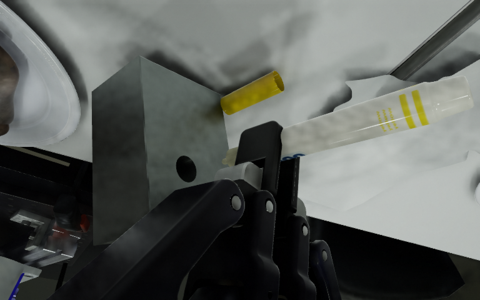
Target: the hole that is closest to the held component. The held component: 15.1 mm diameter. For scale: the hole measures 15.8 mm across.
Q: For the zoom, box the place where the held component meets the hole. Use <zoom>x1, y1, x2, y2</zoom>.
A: <zoom>160, 90, 320, 250</zoom>
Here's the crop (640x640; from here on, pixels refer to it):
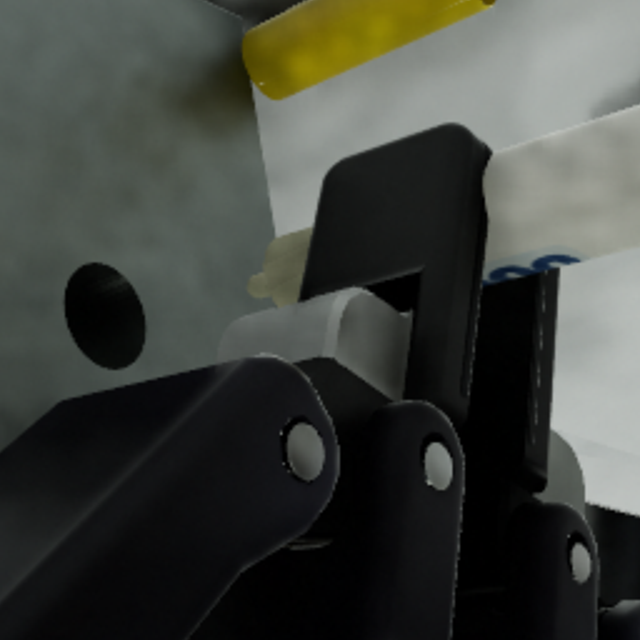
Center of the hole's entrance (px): (106, 315)
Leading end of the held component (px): (249, 288)
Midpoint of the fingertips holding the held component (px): (442, 188)
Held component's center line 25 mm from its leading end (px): (393, 247)
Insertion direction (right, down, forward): [-0.80, 0.30, 0.52]
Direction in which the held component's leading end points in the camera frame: [-0.77, 0.24, 0.59]
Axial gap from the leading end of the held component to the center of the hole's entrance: 18.7 mm
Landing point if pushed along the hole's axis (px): (153, 324)
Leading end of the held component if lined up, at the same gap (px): (204, 278)
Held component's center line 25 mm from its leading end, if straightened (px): (397, 234)
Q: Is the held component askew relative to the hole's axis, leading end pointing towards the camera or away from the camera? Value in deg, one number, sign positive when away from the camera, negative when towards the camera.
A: +5
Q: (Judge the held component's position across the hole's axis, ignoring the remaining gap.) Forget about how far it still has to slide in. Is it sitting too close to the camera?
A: No
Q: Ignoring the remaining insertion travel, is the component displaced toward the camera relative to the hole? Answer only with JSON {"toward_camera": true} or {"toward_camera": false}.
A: {"toward_camera": false}
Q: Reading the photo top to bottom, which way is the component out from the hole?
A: Toward the bottom
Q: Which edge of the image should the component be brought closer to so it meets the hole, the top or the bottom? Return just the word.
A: top
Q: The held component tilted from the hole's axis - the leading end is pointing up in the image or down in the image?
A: Up
